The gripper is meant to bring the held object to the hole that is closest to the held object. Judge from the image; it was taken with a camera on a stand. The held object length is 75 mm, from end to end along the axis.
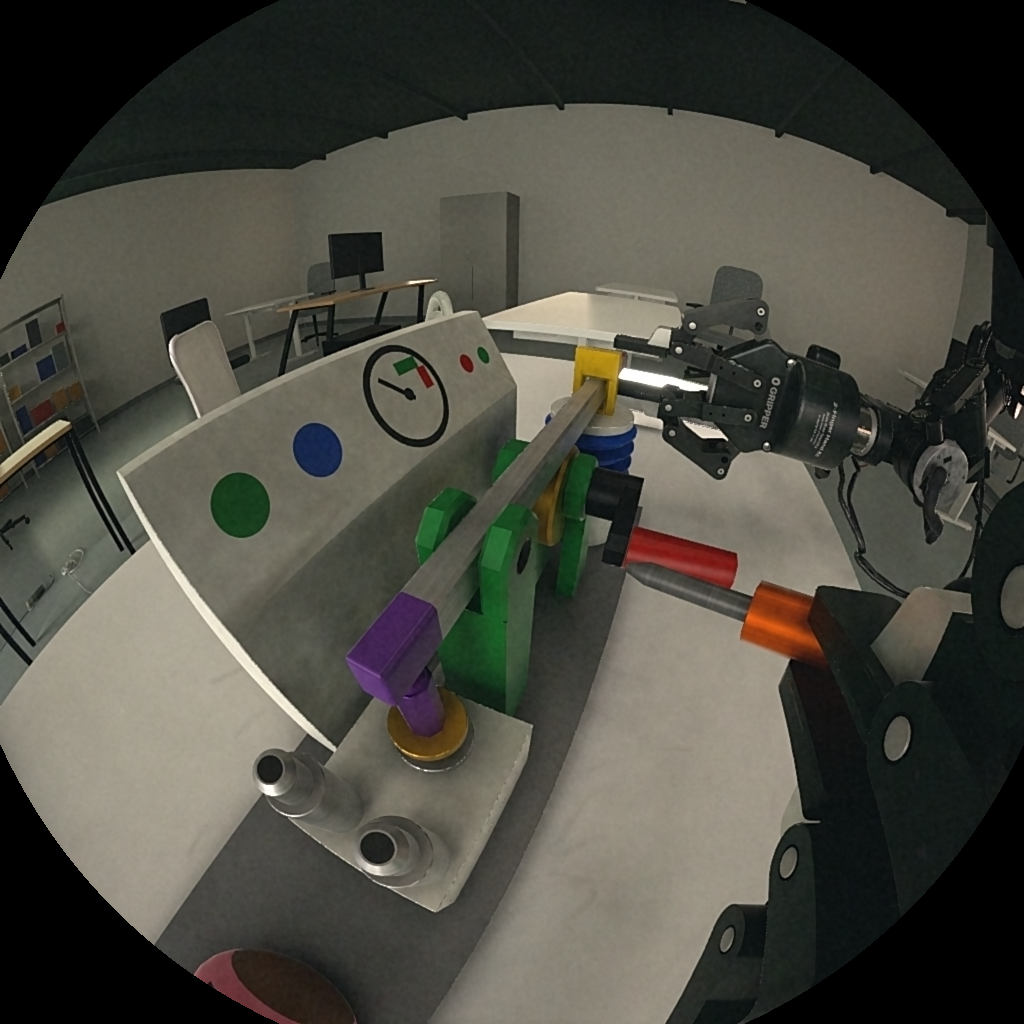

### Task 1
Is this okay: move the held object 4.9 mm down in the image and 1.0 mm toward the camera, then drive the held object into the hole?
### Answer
Not yet. Tilt the held object's back end 4° up in the image and 25° away from the camera, pivoting on its leading end. Then make that move, and push it straight in.

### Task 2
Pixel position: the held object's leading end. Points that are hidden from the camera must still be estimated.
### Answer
(627, 566)

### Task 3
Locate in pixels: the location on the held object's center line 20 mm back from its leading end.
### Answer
(699, 592)

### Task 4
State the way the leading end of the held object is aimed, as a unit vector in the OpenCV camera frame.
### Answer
[-0.69, -0.23, 0.69]

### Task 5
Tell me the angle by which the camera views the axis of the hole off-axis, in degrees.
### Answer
75

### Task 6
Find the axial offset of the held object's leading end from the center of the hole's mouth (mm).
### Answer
26.5

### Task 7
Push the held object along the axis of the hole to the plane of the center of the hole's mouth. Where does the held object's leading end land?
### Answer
(530, 538)

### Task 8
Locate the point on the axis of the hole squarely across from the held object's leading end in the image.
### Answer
(622, 585)
